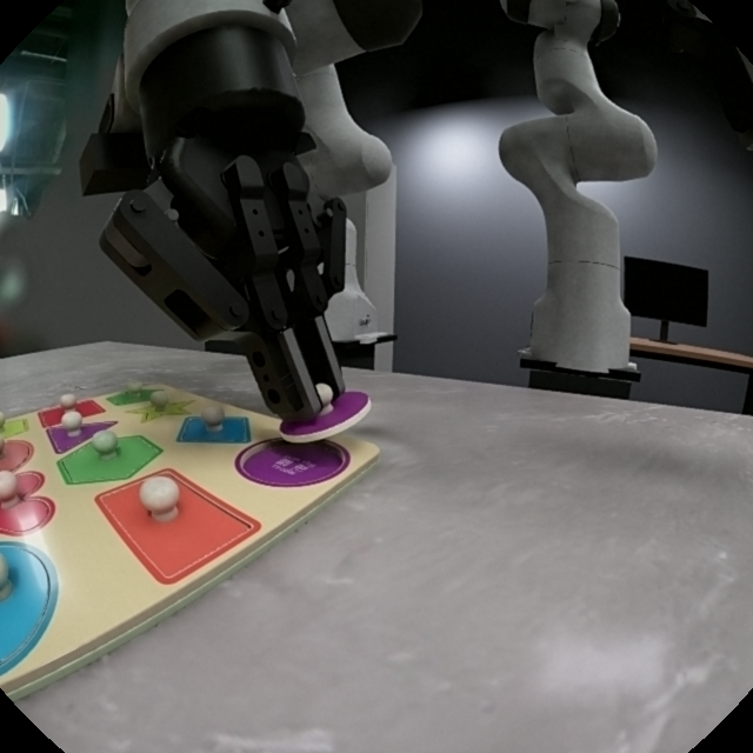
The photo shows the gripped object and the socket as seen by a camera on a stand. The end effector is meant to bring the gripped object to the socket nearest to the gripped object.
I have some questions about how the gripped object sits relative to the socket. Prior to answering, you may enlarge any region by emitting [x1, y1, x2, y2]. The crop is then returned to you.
[180, 320, 460, 600]
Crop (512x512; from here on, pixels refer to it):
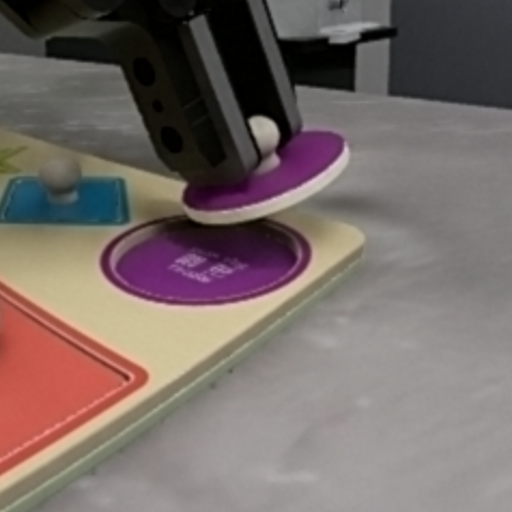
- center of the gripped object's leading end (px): (266, 179)
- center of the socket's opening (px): (205, 252)
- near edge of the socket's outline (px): (202, 299)
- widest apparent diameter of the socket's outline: 185 px
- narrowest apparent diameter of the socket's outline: 81 px
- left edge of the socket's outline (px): (112, 253)
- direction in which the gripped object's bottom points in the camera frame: [0.28, 0.92, 0.28]
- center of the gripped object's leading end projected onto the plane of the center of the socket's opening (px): (267, 227)

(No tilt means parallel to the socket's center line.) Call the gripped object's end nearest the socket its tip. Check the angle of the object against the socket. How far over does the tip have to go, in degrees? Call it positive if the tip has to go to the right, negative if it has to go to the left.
-18°

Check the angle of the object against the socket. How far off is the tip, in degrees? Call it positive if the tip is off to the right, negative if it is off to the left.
+18°

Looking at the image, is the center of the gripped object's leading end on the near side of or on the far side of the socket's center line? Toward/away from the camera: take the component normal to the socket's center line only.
far side

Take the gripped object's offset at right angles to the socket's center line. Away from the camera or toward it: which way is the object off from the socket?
away

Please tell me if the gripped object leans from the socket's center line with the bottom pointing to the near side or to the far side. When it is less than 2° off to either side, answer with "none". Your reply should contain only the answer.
none

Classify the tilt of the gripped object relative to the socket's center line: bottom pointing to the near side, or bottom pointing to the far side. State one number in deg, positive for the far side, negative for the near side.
1

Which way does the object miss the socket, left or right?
right

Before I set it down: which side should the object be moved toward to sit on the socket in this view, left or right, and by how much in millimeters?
Left, 15.4 millimeters
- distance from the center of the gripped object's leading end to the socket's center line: 20.1 mm
